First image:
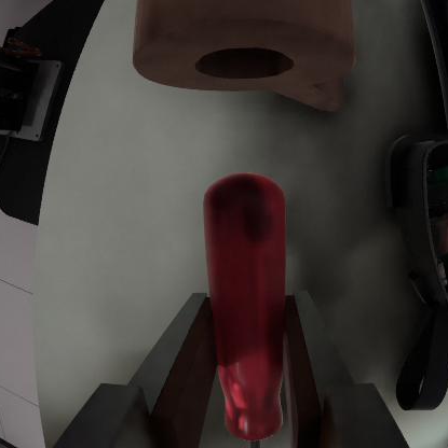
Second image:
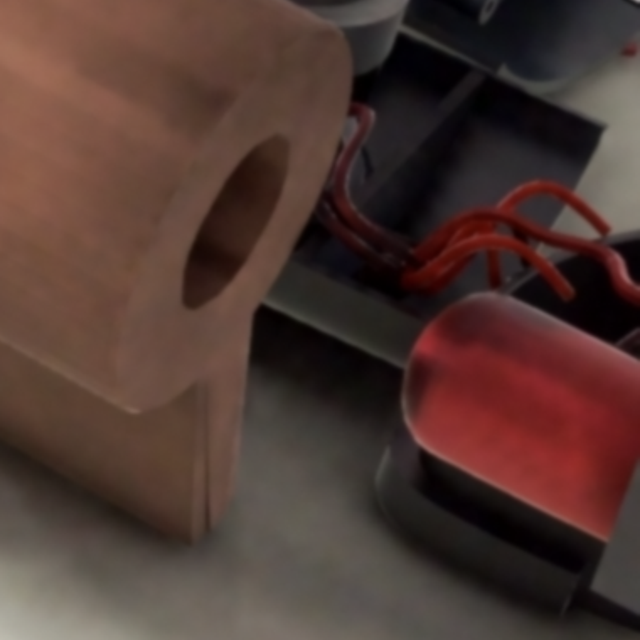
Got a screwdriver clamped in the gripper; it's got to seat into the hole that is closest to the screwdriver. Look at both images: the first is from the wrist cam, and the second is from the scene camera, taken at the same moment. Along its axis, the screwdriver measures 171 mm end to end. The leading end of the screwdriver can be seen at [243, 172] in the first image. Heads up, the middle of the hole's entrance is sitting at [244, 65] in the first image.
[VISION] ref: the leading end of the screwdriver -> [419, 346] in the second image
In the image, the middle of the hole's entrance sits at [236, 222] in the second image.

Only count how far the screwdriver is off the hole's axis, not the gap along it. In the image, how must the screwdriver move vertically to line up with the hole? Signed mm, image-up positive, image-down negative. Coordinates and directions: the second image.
+2.2 mm
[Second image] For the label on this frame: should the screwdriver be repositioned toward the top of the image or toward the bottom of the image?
Top
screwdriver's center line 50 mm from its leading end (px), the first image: [250, 372]
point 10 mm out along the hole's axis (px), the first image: [244, 108]
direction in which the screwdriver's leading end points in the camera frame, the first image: [-0.02, -0.94, -0.35]
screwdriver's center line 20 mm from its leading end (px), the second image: [587, 436]
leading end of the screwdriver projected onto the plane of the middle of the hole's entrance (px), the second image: [227, 241]
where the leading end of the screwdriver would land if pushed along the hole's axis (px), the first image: [242, 68]
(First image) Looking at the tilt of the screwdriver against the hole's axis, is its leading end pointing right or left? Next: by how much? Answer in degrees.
0°
